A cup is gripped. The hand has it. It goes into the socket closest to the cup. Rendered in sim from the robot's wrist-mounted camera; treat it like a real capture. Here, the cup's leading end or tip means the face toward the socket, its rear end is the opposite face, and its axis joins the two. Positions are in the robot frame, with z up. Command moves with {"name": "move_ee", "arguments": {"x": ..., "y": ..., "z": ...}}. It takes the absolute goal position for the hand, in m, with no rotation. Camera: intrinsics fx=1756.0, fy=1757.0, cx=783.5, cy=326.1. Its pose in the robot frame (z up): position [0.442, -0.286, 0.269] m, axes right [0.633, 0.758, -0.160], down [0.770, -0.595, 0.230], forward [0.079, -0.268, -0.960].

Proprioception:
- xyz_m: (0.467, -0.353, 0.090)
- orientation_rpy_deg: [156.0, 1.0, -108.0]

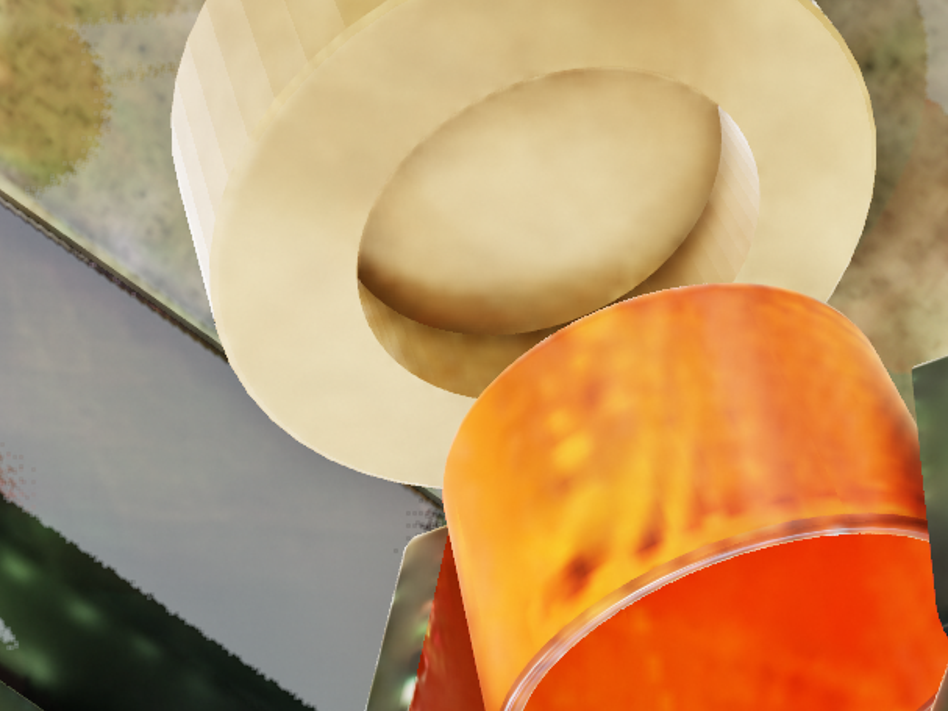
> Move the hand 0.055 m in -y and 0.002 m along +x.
{"name": "move_ee", "arguments": {"x": 0.469, "y": -0.408, "z": 0.090}}
